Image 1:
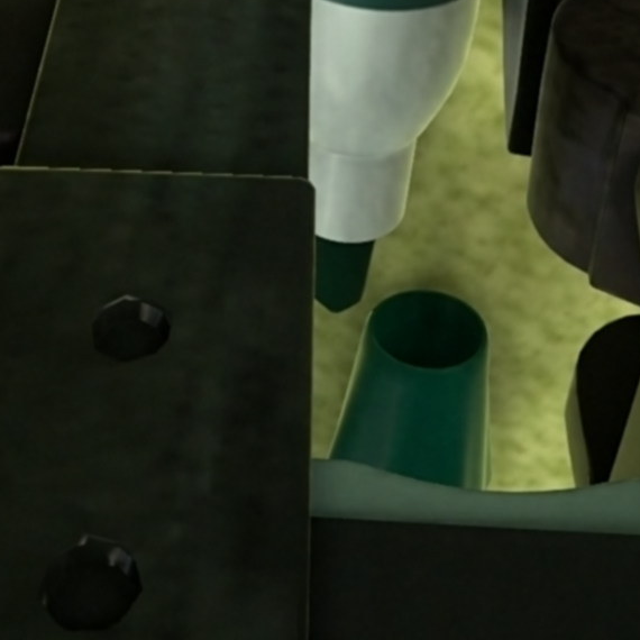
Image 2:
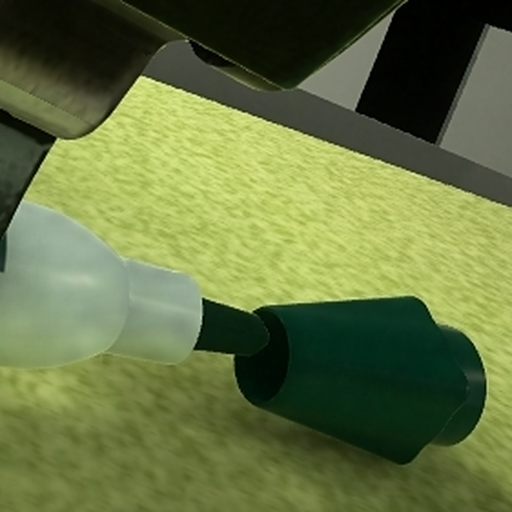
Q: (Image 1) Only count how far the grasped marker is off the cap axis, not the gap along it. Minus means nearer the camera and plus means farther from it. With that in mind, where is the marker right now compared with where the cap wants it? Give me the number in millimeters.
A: -8 mm

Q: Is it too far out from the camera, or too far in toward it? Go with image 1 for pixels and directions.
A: Too far in toward the camera, 8 mm.

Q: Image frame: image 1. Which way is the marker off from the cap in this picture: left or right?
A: left

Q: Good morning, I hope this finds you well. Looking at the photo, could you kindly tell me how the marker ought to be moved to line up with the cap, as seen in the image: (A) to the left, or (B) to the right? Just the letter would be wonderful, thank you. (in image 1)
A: B

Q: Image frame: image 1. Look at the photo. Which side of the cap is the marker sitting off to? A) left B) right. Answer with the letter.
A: A

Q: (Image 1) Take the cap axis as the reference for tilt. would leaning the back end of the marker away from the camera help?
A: yes

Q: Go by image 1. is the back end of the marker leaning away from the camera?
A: no

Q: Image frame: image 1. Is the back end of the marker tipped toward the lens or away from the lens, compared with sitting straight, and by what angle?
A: Toward the lens, 3°
